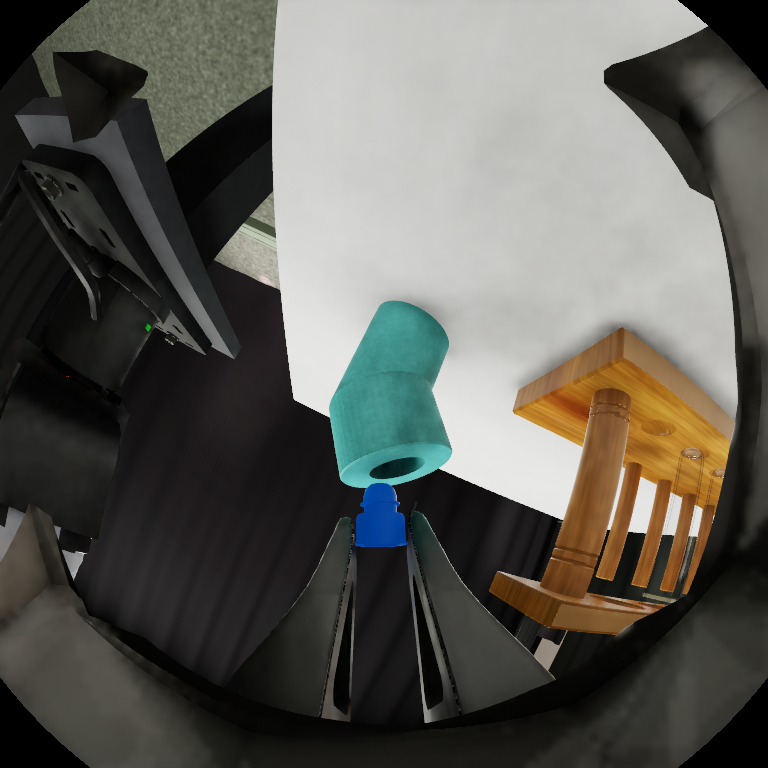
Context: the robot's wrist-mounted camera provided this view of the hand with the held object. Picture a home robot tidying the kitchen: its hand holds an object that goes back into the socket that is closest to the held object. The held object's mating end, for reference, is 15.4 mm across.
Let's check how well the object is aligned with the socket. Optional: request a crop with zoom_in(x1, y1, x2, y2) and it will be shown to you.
zoom_in(300, 400, 460, 560)
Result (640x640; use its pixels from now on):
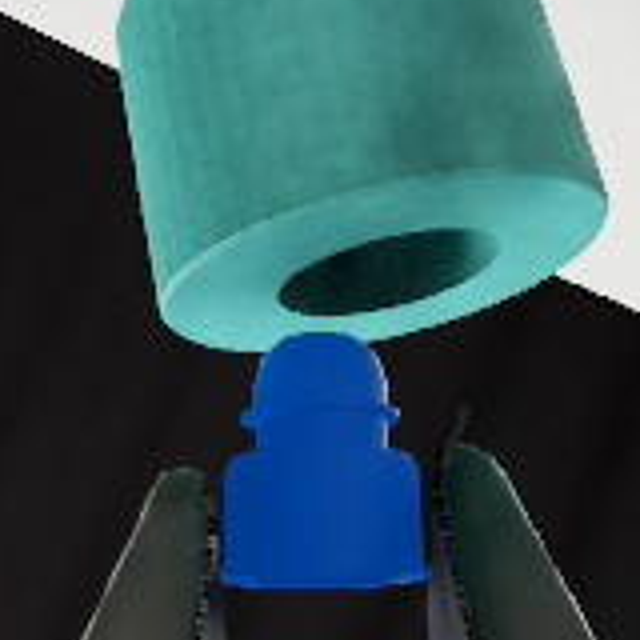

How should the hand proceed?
Swing the object's rear end 11.1° right, pivoting on its leading end. Move the object 7 mm right and 3 mm away from the camera. Then guide it straight in.
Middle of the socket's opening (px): (389, 275)
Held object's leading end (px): (319, 341)
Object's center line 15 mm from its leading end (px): (323, 520)
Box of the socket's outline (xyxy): [277, 228, 500, 316]
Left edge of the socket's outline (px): (277, 301)

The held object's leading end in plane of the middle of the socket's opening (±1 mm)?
No
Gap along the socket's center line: 5 mm
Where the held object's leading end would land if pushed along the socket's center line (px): (306, 283)
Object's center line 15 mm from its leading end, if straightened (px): (359, 515)
